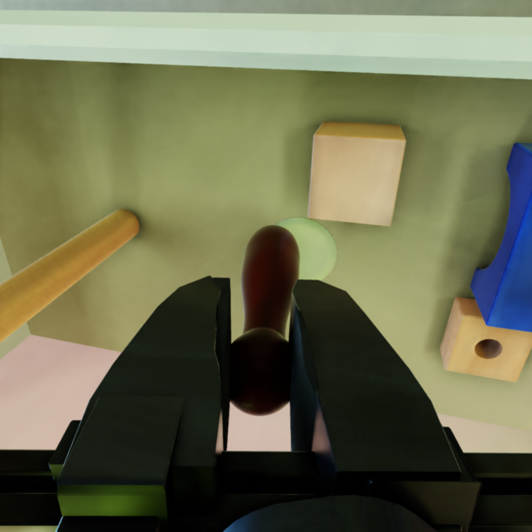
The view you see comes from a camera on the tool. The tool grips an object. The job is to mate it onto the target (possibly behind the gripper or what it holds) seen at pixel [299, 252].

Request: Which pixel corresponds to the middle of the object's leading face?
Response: [273, 246]
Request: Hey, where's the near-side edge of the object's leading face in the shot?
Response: [281, 225]
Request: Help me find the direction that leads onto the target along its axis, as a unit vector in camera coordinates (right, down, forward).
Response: [0.23, -0.46, 0.86]
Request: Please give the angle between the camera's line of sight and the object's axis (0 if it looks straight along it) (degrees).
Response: 27°
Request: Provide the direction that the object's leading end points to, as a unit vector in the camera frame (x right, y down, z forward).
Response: [0.06, -0.49, 0.87]
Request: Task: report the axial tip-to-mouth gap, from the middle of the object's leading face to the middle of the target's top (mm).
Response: 36.3 mm
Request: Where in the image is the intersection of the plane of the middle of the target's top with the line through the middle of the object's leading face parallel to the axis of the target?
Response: [290, 211]
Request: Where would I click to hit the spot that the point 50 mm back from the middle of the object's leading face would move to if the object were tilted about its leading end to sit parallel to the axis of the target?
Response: [230, 329]
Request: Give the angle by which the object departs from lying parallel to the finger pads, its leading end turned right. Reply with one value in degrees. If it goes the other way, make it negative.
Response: 4
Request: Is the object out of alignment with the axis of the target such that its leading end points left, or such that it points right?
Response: Left
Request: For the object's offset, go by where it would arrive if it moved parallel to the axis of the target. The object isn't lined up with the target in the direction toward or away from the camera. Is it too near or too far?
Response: Too near
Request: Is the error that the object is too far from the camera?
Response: No
